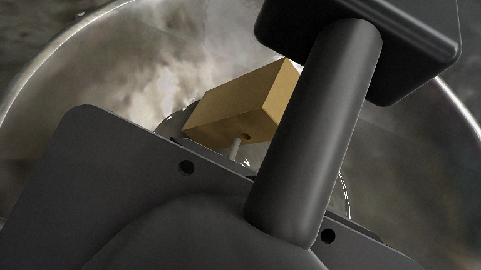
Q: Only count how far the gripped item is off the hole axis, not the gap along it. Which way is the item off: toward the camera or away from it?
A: Toward the camera, 4.4 mm.
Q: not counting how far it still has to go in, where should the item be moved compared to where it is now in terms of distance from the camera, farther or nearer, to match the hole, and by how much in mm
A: farther, 4.4 mm
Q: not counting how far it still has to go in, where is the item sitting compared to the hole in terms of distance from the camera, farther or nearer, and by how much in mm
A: nearer, 4.4 mm
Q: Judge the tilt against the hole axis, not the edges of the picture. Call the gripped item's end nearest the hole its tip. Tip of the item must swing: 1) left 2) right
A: 2
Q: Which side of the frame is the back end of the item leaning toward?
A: Right
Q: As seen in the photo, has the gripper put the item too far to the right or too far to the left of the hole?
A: It has put it too far to the left.
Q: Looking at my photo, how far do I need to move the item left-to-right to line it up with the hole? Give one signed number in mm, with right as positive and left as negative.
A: +3.9 mm
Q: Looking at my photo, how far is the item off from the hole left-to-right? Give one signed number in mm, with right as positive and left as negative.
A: -3.9 mm
